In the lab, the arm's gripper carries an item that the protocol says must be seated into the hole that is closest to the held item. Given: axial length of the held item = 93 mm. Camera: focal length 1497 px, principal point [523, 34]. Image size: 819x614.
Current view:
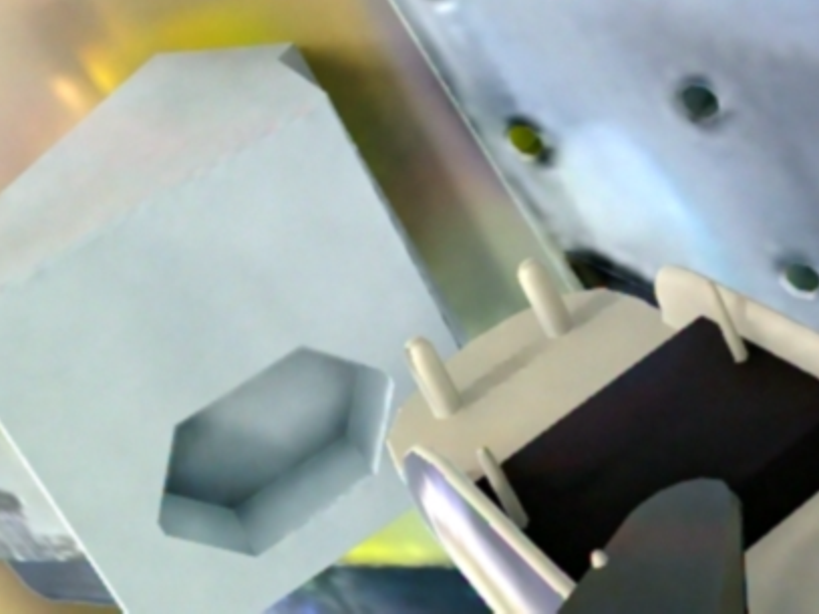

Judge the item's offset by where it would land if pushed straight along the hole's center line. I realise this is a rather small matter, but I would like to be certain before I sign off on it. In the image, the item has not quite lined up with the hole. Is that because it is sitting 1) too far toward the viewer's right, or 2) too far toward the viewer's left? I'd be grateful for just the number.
1
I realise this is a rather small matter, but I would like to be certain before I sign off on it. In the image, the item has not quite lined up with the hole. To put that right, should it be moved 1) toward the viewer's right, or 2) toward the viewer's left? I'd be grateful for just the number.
2
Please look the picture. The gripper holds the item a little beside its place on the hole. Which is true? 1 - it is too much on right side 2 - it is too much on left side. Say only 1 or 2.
1
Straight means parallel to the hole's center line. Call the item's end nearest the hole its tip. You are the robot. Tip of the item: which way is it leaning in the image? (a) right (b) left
b
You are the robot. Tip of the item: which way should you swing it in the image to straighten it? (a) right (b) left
a
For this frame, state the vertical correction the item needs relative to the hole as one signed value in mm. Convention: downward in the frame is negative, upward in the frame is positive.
-15.6 mm
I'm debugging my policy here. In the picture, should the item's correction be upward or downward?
Downward
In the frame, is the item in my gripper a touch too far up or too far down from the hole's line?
up
